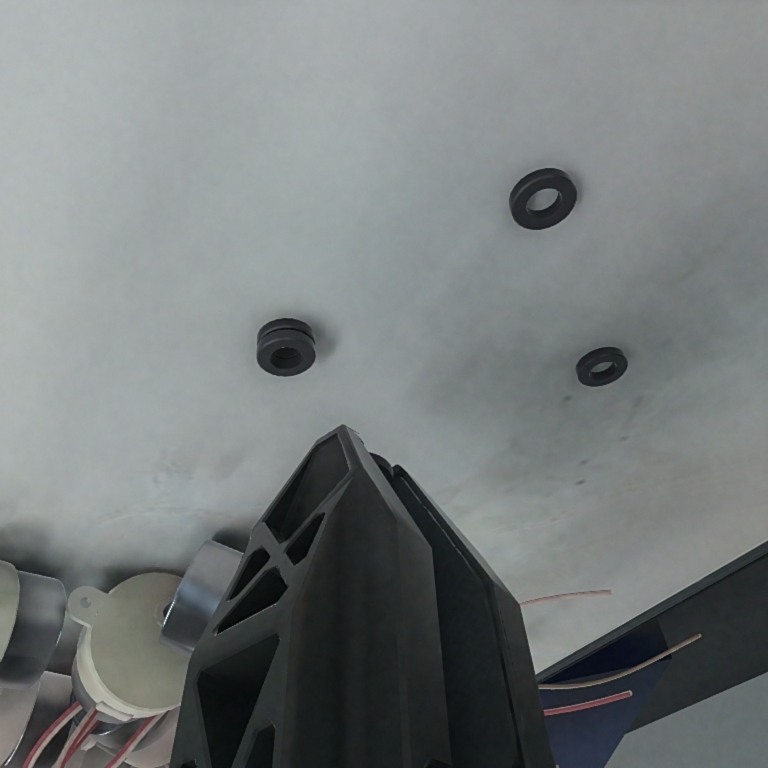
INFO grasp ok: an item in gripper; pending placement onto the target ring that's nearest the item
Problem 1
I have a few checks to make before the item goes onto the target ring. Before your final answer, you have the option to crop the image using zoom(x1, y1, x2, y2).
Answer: zoom(220, 270, 500, 550)
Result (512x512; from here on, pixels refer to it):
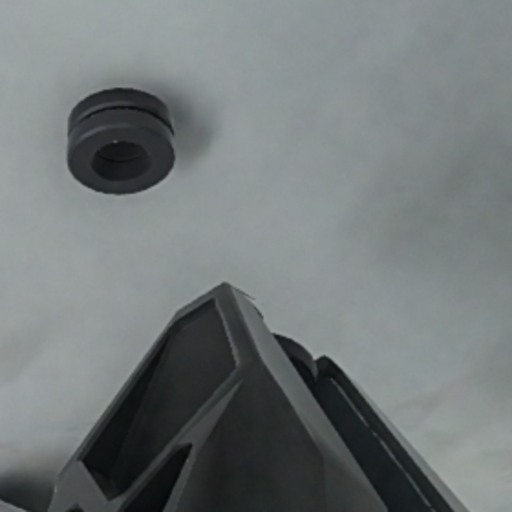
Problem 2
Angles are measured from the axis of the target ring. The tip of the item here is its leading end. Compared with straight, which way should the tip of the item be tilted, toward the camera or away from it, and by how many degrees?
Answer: Toward the camera, 8°
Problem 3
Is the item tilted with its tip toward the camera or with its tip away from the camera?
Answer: It's tilted 8° with its tip away from the camera.
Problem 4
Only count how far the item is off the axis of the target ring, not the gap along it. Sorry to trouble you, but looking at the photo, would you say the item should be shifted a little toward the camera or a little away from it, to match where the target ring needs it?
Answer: toward
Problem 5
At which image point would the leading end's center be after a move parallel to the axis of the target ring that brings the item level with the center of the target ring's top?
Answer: (244, 227)
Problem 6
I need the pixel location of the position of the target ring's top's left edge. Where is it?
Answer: (66, 167)
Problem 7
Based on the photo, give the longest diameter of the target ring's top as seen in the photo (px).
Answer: 109 px
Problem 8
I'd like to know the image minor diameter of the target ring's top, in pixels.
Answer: 71 px
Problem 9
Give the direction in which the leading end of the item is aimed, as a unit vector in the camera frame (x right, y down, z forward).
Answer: [0.06, -0.68, 0.73]
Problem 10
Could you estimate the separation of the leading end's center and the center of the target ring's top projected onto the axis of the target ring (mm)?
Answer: 16 mm
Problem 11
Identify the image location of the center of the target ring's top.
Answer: (121, 162)
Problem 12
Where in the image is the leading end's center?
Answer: (263, 365)
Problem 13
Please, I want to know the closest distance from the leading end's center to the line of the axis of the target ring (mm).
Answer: 15 mm
